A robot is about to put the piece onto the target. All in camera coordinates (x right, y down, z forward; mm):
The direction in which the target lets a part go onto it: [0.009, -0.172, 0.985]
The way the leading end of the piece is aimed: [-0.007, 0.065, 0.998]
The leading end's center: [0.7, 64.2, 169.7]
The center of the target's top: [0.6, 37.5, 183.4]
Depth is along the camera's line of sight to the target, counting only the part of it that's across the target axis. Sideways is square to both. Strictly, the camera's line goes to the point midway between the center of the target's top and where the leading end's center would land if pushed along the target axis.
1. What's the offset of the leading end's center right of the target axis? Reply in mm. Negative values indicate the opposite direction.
+1
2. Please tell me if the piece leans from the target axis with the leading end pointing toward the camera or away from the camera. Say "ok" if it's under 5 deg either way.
Away
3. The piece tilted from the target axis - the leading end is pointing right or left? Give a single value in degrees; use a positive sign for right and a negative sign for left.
-1
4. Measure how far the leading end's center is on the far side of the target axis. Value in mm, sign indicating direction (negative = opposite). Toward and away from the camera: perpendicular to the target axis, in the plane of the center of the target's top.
+24
